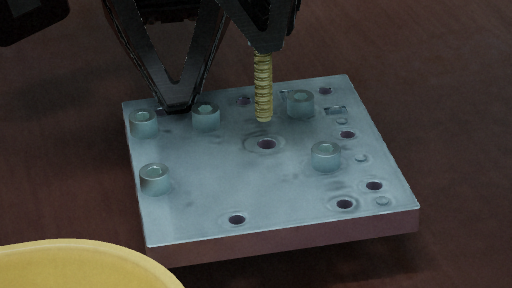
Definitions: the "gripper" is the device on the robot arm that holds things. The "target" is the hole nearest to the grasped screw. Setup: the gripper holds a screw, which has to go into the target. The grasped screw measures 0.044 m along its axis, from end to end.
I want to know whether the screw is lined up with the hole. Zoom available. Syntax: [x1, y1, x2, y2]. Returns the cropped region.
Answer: [200, 60, 310, 170]
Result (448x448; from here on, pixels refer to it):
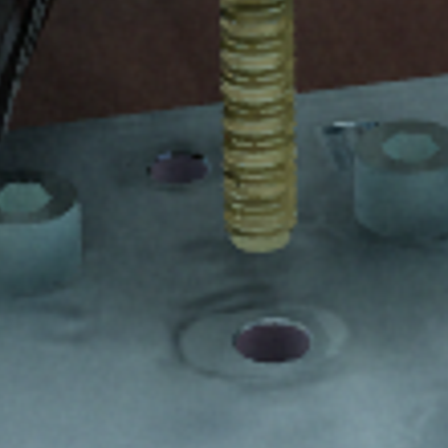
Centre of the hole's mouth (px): (273, 340)
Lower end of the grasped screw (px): (259, 239)
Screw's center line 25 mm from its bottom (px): (256, 26)
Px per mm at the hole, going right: 9.3
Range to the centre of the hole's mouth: 45.6 cm
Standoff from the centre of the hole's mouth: 7.7 mm
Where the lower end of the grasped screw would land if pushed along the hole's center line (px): (261, 299)

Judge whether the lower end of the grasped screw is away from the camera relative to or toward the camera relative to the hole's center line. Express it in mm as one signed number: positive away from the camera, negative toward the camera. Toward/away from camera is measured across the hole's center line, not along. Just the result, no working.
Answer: 8.4

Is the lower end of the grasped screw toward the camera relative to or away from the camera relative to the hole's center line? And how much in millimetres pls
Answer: Away, 8.4 mm

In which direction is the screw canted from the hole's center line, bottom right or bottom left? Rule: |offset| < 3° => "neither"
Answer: neither

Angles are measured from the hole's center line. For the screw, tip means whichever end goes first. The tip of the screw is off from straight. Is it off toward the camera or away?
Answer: toward

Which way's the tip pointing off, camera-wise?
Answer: Toward the camera.
